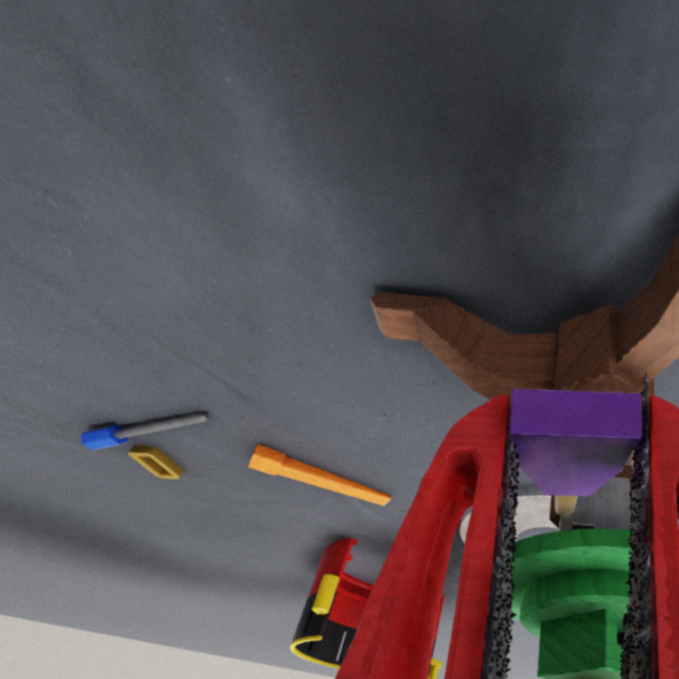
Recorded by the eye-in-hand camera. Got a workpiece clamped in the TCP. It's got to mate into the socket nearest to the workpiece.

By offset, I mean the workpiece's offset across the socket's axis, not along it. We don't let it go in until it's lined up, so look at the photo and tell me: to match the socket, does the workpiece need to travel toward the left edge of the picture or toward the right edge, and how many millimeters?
Toward the right edge, 6.5 mm
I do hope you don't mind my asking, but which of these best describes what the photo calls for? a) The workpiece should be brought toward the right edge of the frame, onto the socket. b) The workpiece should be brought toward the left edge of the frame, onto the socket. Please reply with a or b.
a
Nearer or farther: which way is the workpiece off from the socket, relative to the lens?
Farther
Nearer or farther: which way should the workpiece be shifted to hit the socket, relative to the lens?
Nearer
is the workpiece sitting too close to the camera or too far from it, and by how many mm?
too far from the camera, 4.6 mm
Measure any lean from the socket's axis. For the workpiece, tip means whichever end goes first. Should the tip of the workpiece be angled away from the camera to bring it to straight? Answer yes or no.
no
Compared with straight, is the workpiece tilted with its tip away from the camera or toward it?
It's tilted with its tip away from the camera.
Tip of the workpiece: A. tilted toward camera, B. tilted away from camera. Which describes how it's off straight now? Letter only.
B
